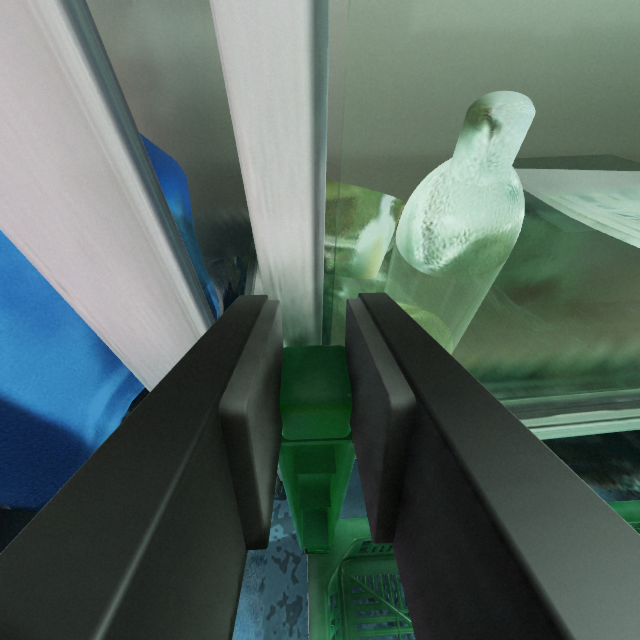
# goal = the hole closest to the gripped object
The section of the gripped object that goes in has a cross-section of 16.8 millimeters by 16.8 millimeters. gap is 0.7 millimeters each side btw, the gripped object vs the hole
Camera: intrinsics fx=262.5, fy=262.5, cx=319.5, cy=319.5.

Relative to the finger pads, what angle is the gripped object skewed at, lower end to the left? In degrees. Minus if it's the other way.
0
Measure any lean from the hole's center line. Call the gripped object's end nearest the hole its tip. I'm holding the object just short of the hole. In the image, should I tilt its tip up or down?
Up
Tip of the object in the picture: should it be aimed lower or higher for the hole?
higher
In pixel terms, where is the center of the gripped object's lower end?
[315, 533]
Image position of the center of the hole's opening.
[318, 534]
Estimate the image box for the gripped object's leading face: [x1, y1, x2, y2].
[304, 518, 327, 549]
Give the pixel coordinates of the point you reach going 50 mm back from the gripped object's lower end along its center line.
[315, 517]
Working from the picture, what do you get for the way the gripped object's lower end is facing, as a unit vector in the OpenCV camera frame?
[-0.01, 0.74, 0.67]
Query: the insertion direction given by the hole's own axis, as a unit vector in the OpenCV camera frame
[-0.01, 0.70, 0.72]
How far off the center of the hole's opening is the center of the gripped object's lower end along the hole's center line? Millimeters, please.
Can't tell exactly when looking along the axis: probably 0 to 7 mm. A side view would settle it.
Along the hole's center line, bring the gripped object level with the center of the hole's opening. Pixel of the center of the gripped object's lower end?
[315, 533]
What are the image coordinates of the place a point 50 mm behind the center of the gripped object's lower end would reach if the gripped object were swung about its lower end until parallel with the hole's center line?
[315, 524]
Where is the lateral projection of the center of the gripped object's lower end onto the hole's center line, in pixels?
[318, 534]
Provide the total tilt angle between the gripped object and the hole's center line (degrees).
4°
